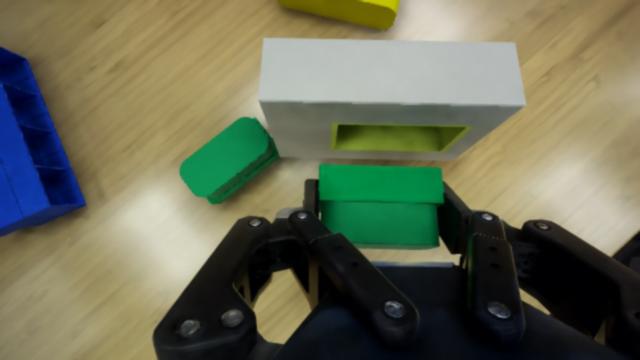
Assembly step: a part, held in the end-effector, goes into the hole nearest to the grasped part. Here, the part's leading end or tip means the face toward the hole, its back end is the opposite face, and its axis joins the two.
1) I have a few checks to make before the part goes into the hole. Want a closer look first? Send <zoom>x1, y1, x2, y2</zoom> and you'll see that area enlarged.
<zoom>220, 20, 530, 330</zoom>
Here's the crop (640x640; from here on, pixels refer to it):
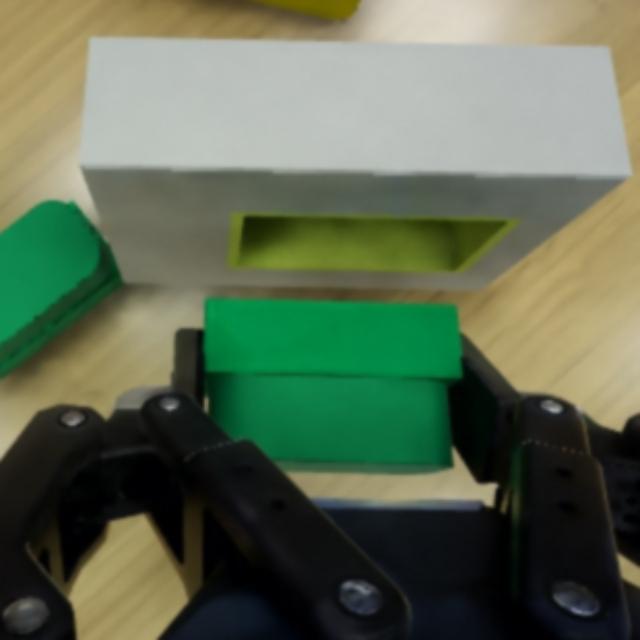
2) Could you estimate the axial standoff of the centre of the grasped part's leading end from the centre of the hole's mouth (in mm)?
22.2 mm
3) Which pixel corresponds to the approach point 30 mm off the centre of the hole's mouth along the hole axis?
(364, 350)
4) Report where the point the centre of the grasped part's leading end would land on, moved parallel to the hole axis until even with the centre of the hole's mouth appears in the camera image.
(317, 245)
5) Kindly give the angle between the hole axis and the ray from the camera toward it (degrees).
67.1°
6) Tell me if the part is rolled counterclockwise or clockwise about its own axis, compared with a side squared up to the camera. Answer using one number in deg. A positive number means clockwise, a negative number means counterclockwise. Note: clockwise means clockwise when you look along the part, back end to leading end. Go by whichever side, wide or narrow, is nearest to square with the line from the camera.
+11.1
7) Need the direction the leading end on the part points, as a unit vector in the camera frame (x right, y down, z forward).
[0.03, -0.95, 0.31]
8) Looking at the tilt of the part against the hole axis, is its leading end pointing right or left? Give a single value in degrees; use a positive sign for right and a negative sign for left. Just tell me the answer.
-0.3
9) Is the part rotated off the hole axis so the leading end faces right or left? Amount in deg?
left, 0.3°
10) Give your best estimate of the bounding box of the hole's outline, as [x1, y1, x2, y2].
[237, 215, 509, 271]
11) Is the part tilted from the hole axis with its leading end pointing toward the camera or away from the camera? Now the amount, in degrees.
away, 2.3°
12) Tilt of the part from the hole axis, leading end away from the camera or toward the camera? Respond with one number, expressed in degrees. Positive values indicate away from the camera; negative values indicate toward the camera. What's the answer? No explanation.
+2.3
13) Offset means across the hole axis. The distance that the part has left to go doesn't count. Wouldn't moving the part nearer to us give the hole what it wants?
No
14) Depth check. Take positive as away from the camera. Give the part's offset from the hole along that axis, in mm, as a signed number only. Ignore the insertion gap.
-2.6
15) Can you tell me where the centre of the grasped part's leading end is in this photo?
(320, 320)
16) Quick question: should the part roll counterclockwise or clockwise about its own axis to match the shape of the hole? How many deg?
counterclockwise, 0.5°
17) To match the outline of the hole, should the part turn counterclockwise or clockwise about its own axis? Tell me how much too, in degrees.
counterclockwise, 0.5°
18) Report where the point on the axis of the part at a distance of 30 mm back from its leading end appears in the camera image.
(323, 431)
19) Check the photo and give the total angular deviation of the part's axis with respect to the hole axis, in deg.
2.4°
